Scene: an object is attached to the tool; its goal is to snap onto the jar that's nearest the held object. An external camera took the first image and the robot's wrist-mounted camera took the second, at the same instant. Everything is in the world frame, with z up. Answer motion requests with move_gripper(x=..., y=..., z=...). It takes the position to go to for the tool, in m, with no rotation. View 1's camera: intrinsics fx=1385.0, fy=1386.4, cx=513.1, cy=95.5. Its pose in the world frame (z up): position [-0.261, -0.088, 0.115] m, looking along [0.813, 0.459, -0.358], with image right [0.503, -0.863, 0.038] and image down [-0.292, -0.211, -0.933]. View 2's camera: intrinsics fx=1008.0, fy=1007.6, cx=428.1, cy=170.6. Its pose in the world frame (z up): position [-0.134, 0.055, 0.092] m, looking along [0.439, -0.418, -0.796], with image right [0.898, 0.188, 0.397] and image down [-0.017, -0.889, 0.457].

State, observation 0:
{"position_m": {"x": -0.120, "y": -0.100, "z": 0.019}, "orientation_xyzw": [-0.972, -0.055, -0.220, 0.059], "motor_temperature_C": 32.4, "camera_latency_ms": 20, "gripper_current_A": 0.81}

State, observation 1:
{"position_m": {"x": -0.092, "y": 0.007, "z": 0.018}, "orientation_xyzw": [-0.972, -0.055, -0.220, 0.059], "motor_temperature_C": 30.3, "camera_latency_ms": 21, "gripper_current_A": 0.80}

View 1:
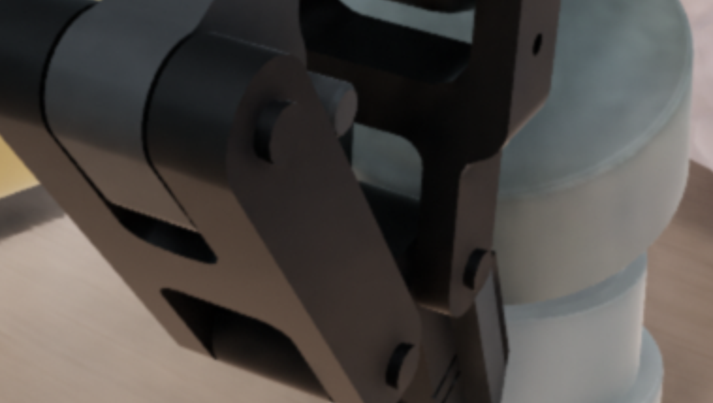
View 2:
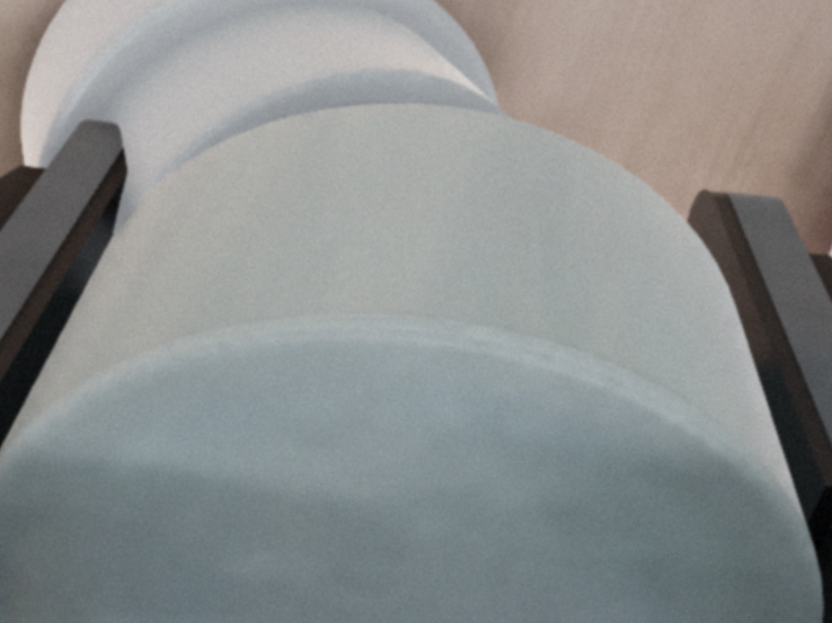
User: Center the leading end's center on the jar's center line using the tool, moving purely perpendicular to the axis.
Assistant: move_gripper(x=-0.092, y=0.007, z=0.018)

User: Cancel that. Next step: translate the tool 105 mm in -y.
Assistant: move_gripper(x=-0.092, y=-0.098, z=0.018)
